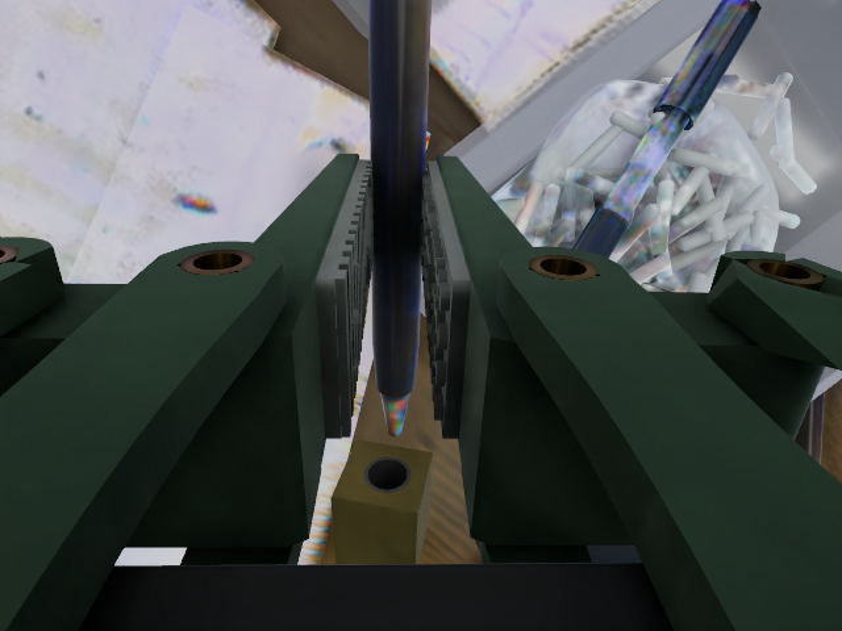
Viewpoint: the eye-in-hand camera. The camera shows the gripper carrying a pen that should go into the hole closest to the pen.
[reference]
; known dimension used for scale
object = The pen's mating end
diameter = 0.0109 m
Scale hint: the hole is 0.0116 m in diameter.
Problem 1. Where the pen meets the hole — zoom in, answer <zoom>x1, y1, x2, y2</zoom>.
<zoom>290, 300, 510, 520</zoom>
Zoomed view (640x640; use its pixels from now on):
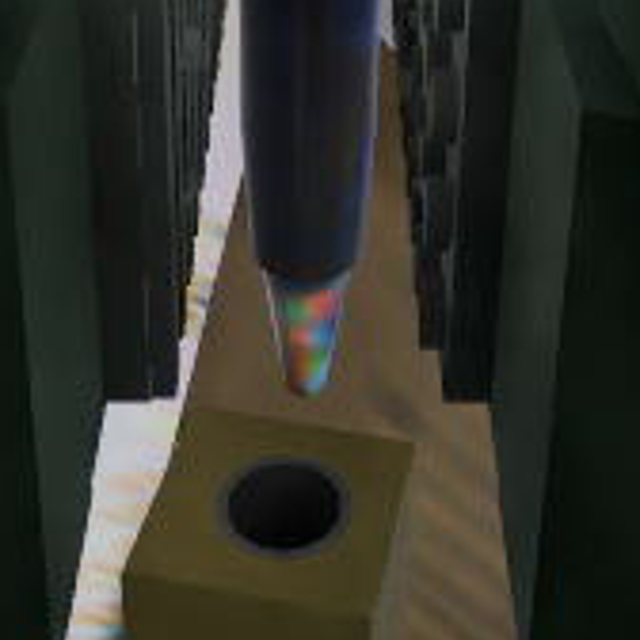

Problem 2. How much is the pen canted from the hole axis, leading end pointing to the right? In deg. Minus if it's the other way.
0

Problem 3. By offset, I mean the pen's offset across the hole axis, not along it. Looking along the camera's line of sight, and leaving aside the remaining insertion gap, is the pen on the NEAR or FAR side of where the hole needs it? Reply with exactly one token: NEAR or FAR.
FAR

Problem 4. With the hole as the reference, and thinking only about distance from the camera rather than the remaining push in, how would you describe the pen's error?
Further from the camera than the target
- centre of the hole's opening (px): (284, 505)
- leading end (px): (304, 397)
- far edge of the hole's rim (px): (284, 462)
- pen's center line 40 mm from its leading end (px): (308, 47)
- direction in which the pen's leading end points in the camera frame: [-0.03, 0.87, 0.50]
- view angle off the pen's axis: 47°
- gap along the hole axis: 11 mm
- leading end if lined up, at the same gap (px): (284, 424)
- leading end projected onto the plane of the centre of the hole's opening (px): (303, 478)
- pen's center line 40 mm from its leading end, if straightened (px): (309, 51)
